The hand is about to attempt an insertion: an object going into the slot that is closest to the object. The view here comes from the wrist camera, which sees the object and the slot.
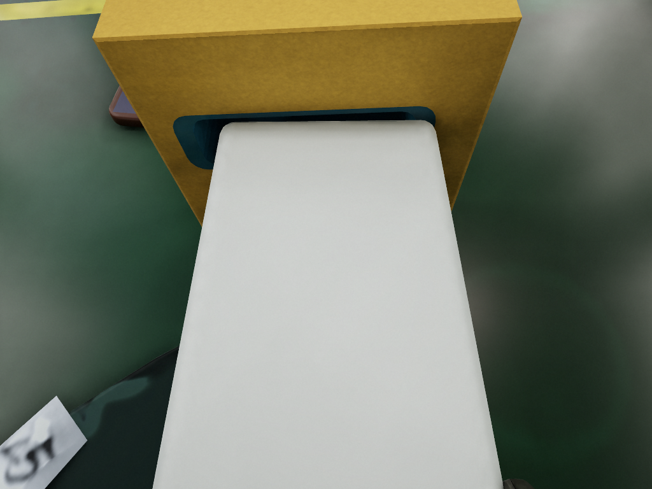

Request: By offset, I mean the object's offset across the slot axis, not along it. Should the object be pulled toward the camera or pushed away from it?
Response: pushed

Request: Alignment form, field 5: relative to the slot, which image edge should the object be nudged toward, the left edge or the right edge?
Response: Left edge

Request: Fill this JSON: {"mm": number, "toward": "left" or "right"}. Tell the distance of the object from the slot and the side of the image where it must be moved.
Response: {"mm": 7.7, "toward": "left"}

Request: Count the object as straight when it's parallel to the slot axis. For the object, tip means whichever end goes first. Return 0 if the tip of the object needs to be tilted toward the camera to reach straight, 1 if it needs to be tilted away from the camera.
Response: 0

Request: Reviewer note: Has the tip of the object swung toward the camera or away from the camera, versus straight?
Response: The tip has swung 5° away from the camera.

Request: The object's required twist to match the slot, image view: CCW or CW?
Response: CCW

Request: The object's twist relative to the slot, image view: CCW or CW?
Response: CW

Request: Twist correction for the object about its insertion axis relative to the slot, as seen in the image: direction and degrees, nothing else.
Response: counterclockwise 2°
